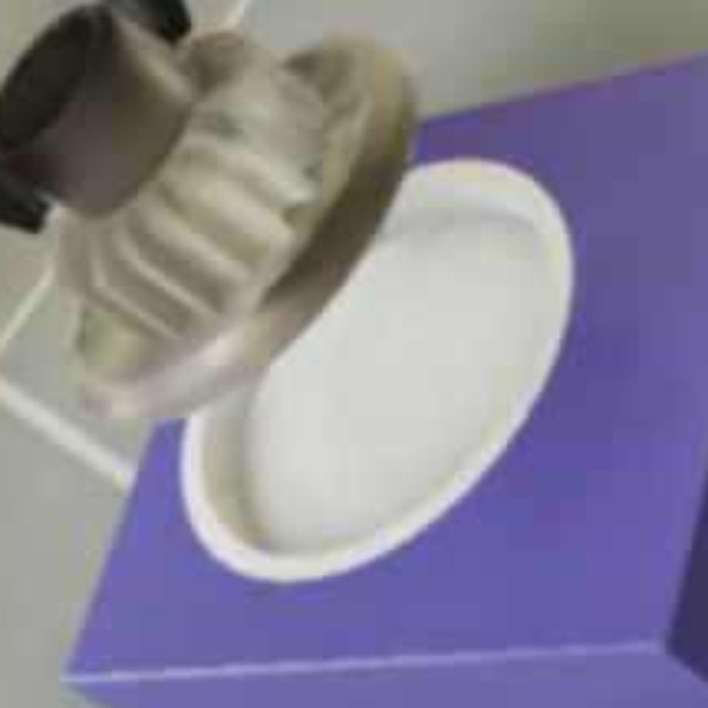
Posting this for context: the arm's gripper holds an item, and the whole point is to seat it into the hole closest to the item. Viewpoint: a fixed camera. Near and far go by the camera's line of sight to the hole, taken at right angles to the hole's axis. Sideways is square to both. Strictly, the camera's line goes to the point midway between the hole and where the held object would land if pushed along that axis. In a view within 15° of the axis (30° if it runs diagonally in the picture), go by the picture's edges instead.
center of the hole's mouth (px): (368, 363)
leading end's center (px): (253, 240)
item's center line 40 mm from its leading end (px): (71, 98)
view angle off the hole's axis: 54°
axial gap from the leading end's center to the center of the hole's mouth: 4.01 cm
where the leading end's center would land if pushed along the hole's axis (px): (402, 357)
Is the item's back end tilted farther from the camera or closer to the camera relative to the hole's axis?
farther
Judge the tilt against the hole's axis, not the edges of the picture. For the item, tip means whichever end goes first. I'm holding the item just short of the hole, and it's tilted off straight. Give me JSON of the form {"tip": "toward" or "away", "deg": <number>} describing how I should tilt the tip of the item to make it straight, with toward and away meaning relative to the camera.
{"tip": "away", "deg": 8}
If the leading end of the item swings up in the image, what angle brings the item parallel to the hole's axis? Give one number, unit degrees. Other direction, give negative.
0
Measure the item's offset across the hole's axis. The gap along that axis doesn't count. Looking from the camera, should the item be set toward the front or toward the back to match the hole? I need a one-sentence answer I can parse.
It should be set toward the back.
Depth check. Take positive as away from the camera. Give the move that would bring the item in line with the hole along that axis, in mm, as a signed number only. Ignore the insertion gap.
+7.2
